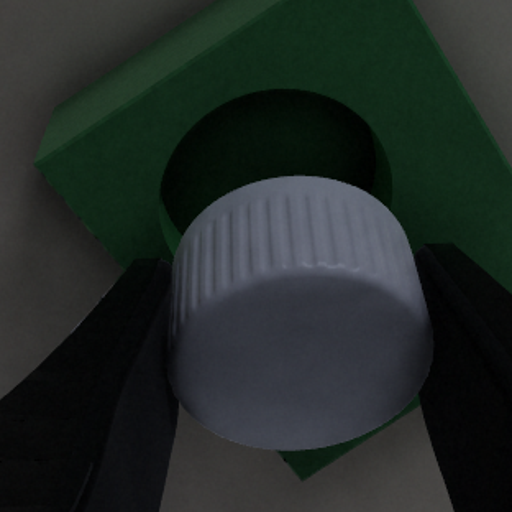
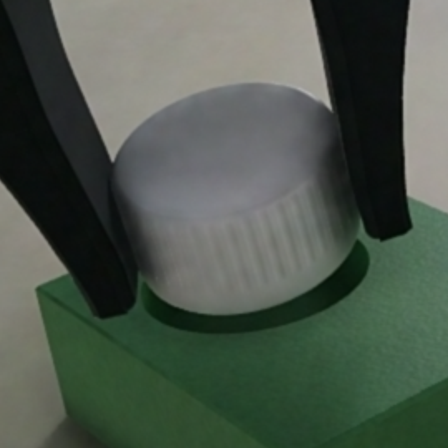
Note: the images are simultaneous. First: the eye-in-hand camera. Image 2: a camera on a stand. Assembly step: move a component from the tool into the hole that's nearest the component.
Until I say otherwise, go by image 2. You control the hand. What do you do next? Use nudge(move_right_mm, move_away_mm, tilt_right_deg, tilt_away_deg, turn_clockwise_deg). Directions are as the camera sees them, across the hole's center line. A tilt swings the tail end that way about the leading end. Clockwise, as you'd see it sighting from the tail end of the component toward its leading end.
nudge(-0.3, 6.5, 5, 13, 0)
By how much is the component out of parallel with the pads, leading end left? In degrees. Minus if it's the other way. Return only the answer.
2
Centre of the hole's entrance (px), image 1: (278, 200)
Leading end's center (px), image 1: (292, 269)
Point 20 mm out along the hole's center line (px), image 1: (298, 267)
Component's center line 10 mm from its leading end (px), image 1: (297, 320)
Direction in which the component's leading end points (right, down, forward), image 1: [-0.08, -0.48, 0.87]
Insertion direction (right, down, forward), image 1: [-0.16, -0.28, 0.95]
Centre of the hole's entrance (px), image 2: (254, 274)
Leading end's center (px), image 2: (250, 238)
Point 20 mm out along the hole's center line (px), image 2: (234, 163)
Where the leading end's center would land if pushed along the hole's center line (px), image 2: (260, 292)
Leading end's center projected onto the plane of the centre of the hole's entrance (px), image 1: (282, 236)
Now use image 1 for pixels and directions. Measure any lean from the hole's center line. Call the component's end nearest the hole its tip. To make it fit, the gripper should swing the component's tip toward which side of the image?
Left
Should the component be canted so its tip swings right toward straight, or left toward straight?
Left
